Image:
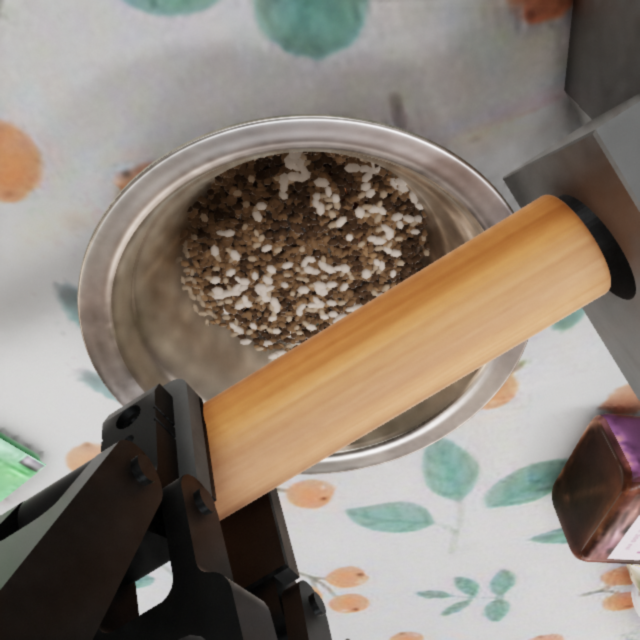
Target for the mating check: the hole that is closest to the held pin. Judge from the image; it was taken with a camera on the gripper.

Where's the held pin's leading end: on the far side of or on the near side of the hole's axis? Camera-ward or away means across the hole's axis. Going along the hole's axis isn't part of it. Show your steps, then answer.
Leading end at (577, 241), hole at (594, 247)
Gap along the axis ≈ 1.9 mm
Pushed straight in, it lands at (584, 237)
Its miss has a component of 2.1 px to the far side
Scale that way ≈ 1.41 px/mm
Offset = 2.1 / 1.41 = 1.5 mm
=> Far side
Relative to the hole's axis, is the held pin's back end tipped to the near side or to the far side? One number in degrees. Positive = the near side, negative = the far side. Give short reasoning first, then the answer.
If it were straight, the held pin would be seen about 73° from end-on
It's seen about 74° from end-on
Its back end leans 74 - 73 = 1° to the far side, so its leading end points to the near side
=> -1
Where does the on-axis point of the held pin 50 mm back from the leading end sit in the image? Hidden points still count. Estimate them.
(390, 353)
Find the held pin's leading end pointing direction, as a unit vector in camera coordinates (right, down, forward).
[0.85, -0.52, -0.10]
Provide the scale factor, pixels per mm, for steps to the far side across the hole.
1.4
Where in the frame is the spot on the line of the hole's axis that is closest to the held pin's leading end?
(586, 251)
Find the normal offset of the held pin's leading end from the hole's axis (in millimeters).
3.4 mm
